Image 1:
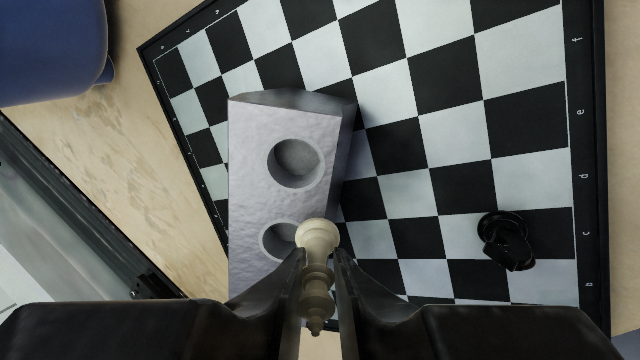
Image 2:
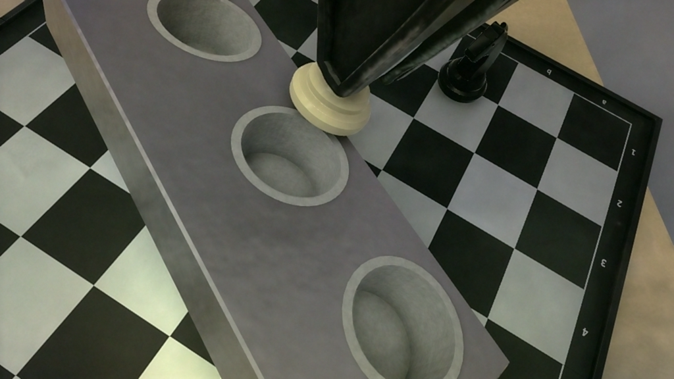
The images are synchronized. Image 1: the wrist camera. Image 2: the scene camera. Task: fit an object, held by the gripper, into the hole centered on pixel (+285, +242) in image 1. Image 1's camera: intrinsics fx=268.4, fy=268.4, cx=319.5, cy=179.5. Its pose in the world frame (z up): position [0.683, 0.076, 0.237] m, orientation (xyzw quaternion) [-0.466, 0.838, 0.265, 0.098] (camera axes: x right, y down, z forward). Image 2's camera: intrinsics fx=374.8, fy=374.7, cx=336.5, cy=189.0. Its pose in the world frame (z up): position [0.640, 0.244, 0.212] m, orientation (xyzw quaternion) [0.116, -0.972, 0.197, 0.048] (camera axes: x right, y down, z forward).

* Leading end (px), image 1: (317, 235)
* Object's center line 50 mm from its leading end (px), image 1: (315, 309)
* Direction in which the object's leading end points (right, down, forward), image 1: [0.01, -0.44, 0.90]
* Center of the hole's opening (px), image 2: (293, 152)
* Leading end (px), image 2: (328, 103)
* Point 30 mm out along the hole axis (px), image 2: (342, 68)
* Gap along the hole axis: 3.9 mm
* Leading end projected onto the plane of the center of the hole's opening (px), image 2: (323, 112)
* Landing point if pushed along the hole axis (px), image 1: (317, 231)
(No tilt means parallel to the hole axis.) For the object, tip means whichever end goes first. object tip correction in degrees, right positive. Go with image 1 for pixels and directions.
2
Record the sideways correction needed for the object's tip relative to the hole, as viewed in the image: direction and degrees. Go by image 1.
Right, 2°
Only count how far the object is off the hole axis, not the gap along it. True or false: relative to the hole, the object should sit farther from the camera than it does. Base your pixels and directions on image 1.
True
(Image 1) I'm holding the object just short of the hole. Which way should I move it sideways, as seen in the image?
Left.
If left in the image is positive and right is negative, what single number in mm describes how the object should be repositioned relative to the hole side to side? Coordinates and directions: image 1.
+18.5 mm
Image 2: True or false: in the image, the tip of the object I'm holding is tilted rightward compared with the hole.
False
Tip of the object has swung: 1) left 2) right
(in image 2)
1
